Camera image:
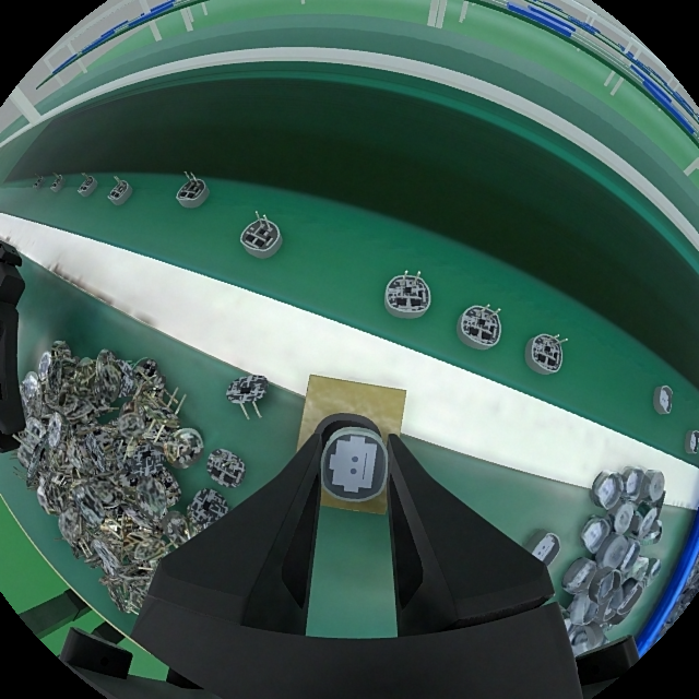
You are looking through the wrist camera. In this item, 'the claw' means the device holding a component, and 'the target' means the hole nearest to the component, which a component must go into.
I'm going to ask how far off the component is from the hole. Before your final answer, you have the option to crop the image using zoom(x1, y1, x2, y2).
zoom(280, 390, 430, 540)
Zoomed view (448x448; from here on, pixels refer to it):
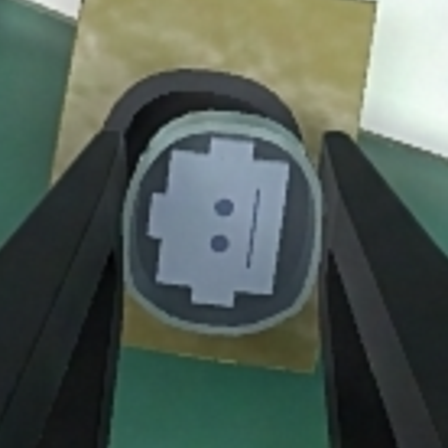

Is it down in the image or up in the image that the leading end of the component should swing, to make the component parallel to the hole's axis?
down

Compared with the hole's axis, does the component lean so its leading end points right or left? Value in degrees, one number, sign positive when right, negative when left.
1

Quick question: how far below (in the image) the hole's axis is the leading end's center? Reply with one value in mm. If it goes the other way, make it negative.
0.0

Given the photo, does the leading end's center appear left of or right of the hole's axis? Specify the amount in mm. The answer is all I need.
right, 3.8 mm

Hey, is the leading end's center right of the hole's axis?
yes

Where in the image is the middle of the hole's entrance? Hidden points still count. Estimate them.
(197, 189)

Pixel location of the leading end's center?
(222, 212)

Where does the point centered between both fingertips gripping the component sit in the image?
(222, 166)

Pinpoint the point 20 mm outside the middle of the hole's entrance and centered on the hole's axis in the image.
(195, 207)

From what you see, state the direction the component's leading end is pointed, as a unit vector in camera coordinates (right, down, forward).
[0.02, 0.10, 0.99]

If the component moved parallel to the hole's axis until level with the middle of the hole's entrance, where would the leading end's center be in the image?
(220, 189)

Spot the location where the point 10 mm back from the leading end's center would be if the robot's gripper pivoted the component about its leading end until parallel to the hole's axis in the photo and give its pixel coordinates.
(223, 224)
